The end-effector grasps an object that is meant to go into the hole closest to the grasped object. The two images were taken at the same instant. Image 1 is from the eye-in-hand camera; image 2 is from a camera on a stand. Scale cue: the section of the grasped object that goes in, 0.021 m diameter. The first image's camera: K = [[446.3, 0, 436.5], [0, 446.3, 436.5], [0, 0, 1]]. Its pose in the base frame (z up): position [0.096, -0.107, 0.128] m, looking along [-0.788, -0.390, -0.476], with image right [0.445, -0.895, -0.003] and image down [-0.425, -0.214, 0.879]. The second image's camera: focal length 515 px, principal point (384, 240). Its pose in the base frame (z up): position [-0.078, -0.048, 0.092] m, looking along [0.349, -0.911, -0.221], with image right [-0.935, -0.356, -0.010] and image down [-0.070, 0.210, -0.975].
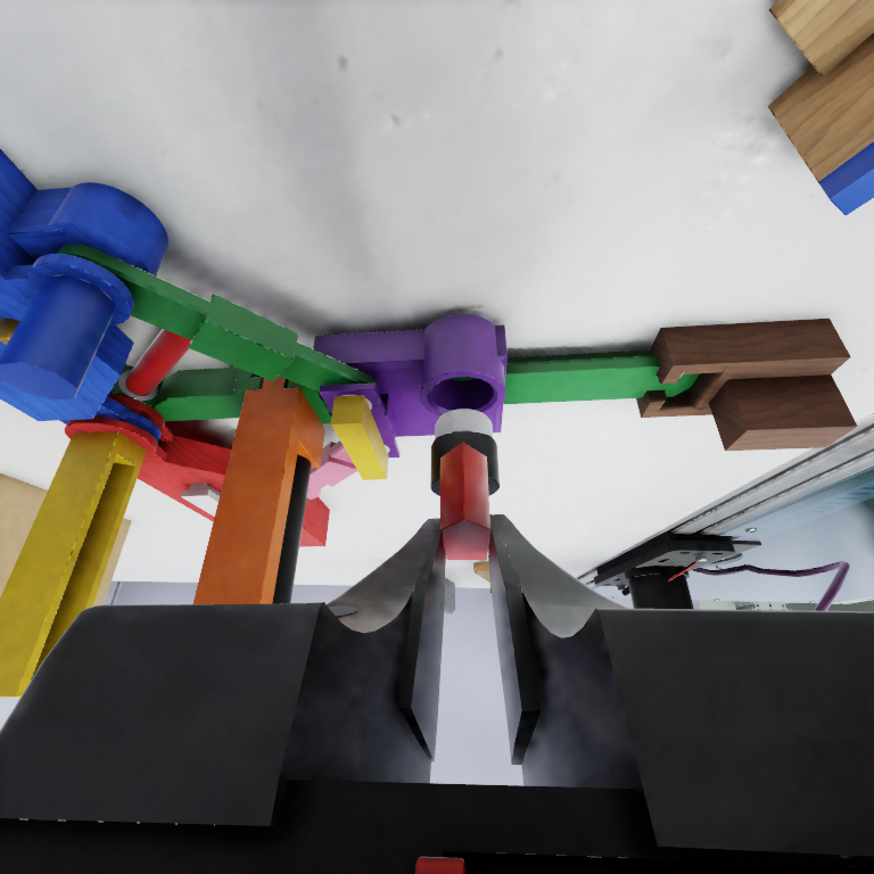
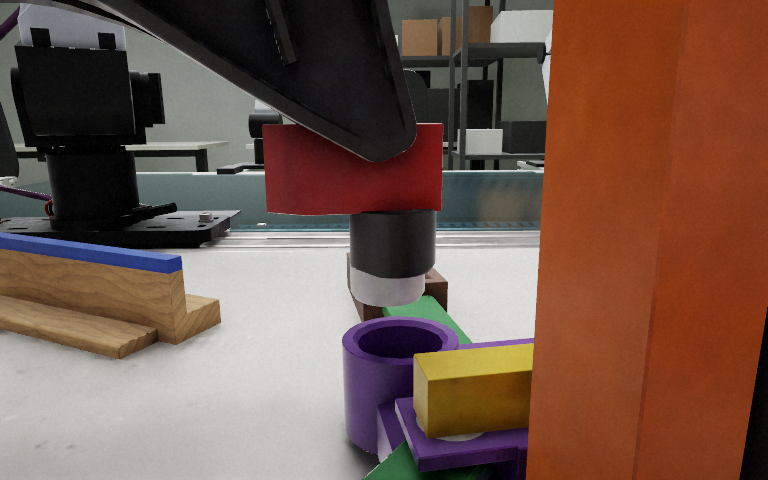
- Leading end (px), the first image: (463, 421)
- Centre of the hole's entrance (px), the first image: (462, 397)
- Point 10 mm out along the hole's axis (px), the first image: (463, 419)
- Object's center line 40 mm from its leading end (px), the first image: (465, 526)
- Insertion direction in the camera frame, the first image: [0.00, -0.88, 0.48]
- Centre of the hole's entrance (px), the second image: (400, 337)
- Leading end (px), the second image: (387, 295)
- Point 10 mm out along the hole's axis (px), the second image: (400, 304)
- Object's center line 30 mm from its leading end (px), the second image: (387, 191)
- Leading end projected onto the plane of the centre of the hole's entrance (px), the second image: (388, 338)
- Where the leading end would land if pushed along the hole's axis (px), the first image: (462, 392)
